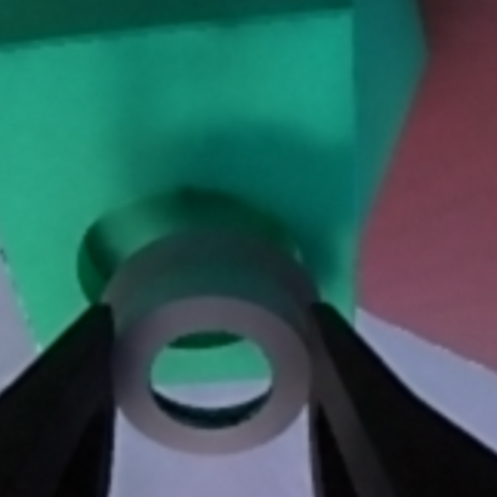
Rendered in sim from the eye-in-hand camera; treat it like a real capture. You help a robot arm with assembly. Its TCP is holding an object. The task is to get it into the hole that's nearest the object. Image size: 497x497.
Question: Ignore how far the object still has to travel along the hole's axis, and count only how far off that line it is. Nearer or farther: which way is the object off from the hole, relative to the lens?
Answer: Farther
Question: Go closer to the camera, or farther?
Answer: Closer.
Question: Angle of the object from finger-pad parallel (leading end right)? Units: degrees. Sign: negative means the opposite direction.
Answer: 0
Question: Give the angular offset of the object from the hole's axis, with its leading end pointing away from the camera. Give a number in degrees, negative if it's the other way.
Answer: 15
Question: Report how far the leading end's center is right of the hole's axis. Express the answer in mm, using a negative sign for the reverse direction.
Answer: 4.1
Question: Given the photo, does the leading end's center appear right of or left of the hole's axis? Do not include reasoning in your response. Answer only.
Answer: Right
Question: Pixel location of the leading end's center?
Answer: (211, 328)
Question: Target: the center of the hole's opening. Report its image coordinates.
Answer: (188, 276)
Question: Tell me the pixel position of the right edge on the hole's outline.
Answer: (301, 278)
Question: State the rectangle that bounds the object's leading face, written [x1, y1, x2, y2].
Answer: [98, 226, 323, 414]
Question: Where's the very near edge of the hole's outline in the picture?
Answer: (190, 186)
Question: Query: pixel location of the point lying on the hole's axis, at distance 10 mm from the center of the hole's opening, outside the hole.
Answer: (187, 318)
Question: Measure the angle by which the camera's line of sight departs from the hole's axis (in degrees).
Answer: 44 deg
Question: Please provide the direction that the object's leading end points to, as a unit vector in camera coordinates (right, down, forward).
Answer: [0.02, -0.31, 0.95]
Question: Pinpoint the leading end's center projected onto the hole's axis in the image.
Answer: (187, 309)
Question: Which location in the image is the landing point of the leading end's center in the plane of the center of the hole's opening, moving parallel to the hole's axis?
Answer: (211, 295)
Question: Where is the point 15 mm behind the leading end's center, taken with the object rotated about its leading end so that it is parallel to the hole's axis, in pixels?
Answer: (210, 399)
